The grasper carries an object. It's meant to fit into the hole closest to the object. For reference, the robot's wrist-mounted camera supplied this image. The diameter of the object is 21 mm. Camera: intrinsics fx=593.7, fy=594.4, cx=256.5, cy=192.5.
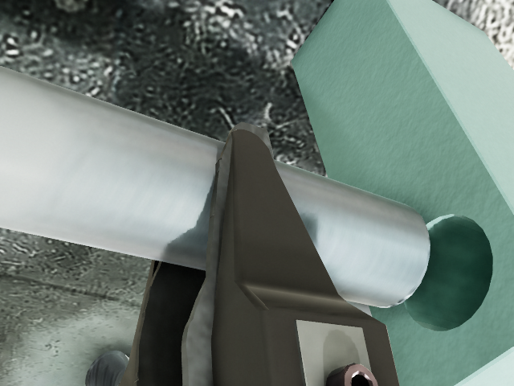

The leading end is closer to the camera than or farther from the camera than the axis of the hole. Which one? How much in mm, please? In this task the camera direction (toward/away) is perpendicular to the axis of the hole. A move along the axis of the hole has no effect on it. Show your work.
Leading end at (388, 254), hole at (442, 271)
Gap along the axis ≈ 3.6 mm
Pushed straight in, it lands at (401, 258)
Its miss has a component of 43.0 px farther from the camera
Scale that way ≈ 3.72 px/mm
Offset = 43.0 / 3.72 = 11.6 mm
Final answer: Farther, 11.6 mm
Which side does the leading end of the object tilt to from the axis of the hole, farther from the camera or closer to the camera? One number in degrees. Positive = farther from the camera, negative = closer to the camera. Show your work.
Leading end at (388, 254)
50 mm back along its center line: (161, 192)
If it were straight, that would be at (158, 181)
The difference has a component of 5.4 px closer to the camera
At about 1.96 px/mm, that's 5.4 / 1.96 = 2.8 mm
Its tail end leans asin(2.8 / 50) = 3° that way, so its leading end points farther from the camera
Final answer: +3
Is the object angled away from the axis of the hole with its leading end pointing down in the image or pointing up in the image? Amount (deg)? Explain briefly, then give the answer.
Leading end at (388, 254)
50 mm back along its center line: (161, 192)
If it were straight, that would be at (158, 181)
The difference has a component of 9.3 px down in the image
At about 6.27 px/mm, that's 9.3 / 6.27 = 1.5 mm
Its tail end leans asin(1.5 / 50) = 2° that way, so its leading end points up in the image
Final answer: Up, 2°
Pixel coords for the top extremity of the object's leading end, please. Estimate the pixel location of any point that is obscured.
(403, 203)
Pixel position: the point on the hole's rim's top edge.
(460, 214)
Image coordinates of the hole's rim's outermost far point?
(403, 258)
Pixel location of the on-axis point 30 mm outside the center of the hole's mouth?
(313, 229)
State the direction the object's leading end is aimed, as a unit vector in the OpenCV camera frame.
[0.83, 0.25, 0.50]
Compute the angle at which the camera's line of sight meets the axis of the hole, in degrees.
44°
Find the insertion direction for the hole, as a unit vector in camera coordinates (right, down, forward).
[0.84, 0.28, 0.45]
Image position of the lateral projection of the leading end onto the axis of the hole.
(429, 266)
